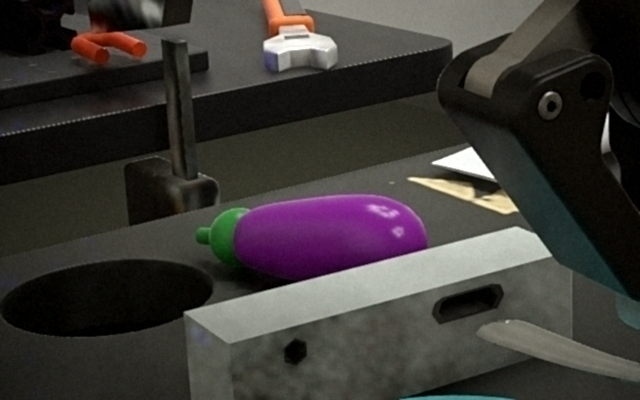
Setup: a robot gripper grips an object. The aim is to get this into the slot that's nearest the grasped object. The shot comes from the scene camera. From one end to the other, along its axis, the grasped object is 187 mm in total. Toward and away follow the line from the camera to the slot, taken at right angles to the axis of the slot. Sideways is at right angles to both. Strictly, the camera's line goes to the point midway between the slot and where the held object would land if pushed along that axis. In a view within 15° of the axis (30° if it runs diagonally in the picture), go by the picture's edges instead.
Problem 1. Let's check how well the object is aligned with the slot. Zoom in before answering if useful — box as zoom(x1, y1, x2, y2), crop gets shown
zoom(360, 120, 640, 400)
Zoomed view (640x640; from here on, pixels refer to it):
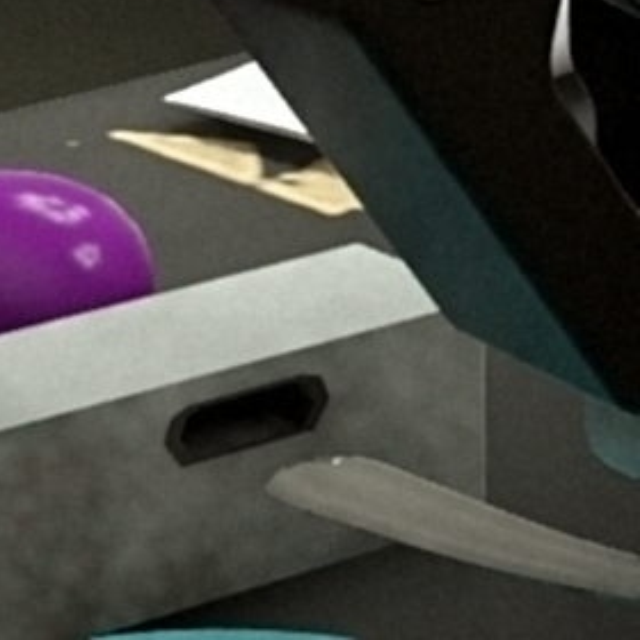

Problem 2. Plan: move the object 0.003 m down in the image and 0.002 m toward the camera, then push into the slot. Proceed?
Not yet. That move goes the wrong way. Swing the object's rear end 4° down in the image and 4° away from the camera, pivoting on its leading end. Move the object 0.003 m up in the image and 0.002 m toward the camera. Then guide it straight in.

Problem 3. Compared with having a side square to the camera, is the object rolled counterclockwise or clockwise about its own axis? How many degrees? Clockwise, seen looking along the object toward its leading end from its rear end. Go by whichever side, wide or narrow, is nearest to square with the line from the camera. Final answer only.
counterclockwise, 31°

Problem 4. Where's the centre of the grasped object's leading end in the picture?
[300, 469]

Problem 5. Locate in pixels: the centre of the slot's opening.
[247, 419]

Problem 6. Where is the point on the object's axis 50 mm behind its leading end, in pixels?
[566, 574]

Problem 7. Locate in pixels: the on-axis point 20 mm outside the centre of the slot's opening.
[346, 468]

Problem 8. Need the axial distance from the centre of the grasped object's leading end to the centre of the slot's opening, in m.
0.011 m

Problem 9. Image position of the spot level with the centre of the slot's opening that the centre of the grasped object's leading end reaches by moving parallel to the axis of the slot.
[248, 443]

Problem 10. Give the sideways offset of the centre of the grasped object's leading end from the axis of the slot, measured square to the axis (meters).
0.003 m
